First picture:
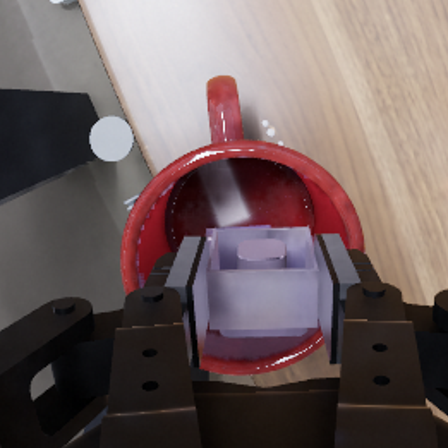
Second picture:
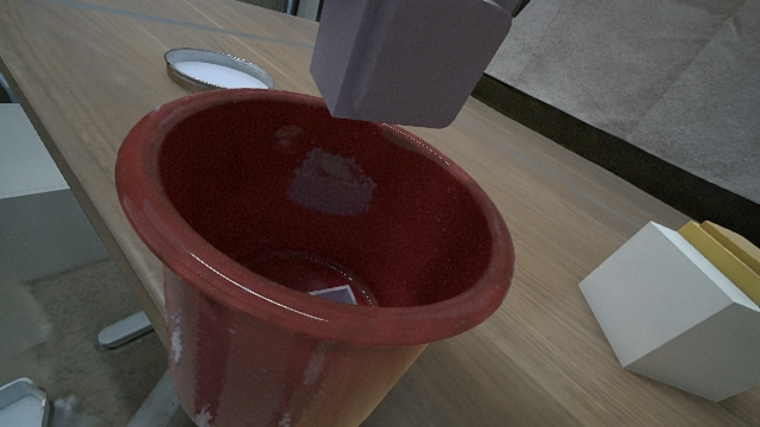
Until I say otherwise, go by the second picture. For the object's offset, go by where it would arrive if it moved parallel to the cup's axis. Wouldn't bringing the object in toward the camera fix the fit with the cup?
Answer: Yes

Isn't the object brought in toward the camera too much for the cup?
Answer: No

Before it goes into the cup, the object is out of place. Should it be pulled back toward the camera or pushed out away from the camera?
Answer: Pulled back

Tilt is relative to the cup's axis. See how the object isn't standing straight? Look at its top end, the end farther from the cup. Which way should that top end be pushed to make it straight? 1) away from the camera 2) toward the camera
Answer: 1

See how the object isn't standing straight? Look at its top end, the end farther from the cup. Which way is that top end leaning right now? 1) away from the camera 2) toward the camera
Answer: 2

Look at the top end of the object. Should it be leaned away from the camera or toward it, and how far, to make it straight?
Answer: Away from the camera, 9 degrees

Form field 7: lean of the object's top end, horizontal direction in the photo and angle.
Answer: Right, 2°
